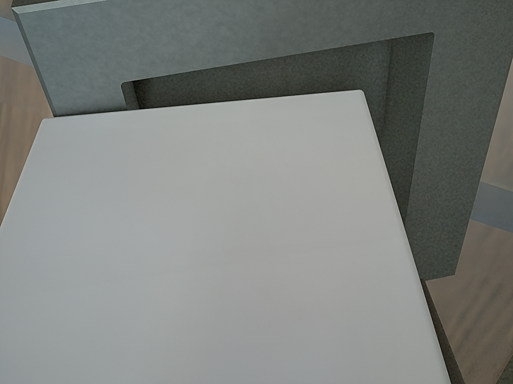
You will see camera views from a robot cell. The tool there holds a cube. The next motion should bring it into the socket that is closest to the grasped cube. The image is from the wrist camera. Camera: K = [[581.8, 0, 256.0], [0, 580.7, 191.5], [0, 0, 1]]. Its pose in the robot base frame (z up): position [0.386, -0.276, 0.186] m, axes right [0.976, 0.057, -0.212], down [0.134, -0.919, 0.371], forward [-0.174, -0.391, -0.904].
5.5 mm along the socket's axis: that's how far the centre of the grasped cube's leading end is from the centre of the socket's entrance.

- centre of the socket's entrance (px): (286, 174)
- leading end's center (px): (221, 214)
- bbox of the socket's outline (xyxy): [119, 31, 435, 282]
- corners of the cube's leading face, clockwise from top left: (41, 116), (363, 87), (353, 286), (120, 305)
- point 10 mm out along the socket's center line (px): (296, 203)
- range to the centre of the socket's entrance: 14.2 cm
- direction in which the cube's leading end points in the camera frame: [-0.03, -0.69, 0.73]
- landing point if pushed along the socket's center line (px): (218, 198)
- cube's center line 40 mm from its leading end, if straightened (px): (250, 362)
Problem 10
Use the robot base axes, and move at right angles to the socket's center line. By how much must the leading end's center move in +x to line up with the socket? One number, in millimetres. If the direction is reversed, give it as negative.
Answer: 16
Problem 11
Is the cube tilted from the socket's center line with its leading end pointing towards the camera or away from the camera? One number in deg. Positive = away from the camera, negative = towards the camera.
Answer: 1.6
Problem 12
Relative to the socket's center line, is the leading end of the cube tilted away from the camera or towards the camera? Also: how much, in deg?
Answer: away, 1.6 degrees
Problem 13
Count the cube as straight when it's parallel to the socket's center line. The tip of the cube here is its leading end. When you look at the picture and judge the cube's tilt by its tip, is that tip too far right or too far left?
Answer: The tip is too far right.
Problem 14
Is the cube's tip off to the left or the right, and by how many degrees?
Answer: The right, 8.3°
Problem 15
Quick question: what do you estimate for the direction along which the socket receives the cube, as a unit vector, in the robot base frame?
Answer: [-0.39, 0.33, -0.86]
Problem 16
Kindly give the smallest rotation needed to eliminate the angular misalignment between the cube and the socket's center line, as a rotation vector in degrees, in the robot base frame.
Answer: [0, 8, 3]
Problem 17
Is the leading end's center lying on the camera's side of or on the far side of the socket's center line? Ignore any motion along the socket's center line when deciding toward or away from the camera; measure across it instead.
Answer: far side
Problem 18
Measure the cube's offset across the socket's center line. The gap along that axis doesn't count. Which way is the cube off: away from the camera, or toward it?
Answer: away
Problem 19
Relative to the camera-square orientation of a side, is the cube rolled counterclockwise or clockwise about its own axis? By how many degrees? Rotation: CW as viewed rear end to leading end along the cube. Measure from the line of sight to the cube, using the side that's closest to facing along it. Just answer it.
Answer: counterclockwise, 7.7 degrees
